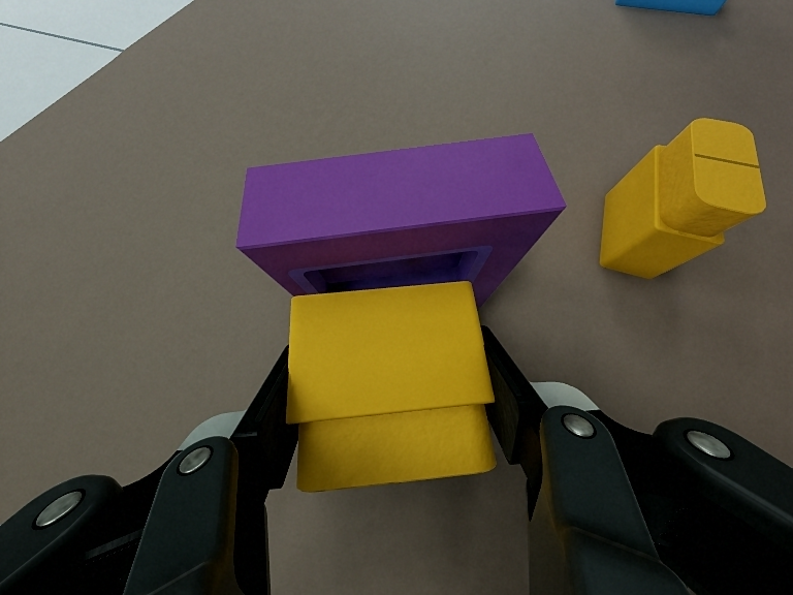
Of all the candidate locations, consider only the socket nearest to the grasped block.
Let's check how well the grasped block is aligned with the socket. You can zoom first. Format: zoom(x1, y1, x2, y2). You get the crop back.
zoom(230, 110, 590, 470)
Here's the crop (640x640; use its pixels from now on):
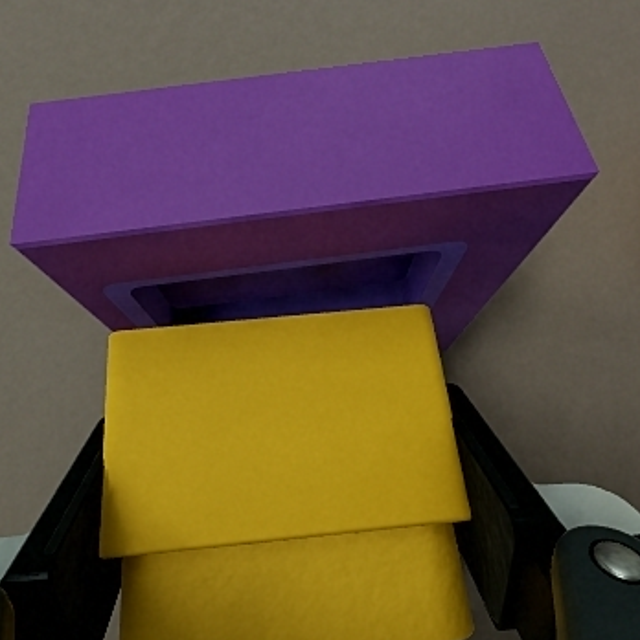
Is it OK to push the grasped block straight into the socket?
Not yet. Roll the grasped block 2.3 degrees counterclockwise, as seen from its tail end. Move the grasped block 4.6 mm right. Then push it straight in.
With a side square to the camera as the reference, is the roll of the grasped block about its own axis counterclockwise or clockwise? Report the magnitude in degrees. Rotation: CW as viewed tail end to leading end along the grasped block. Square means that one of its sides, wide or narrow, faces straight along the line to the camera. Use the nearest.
counterclockwise, 1.1 degrees
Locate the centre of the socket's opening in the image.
(290, 303)
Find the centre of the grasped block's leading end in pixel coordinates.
(274, 344)
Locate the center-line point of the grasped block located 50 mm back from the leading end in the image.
(295, 603)
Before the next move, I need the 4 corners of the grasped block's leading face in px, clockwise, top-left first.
(103, 331), (432, 302), (398, 353), (153, 376)
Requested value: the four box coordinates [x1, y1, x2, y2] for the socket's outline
[125, 248, 445, 344]
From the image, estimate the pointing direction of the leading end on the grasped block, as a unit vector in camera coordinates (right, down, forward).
[-0.10, -0.93, 0.36]
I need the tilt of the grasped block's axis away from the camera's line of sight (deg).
69.9 degrees
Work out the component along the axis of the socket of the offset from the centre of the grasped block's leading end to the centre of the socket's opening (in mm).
9.5 mm
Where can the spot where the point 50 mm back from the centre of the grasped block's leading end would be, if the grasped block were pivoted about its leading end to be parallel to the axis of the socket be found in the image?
(302, 603)
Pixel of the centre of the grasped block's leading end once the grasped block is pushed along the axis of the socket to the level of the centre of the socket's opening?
(270, 305)
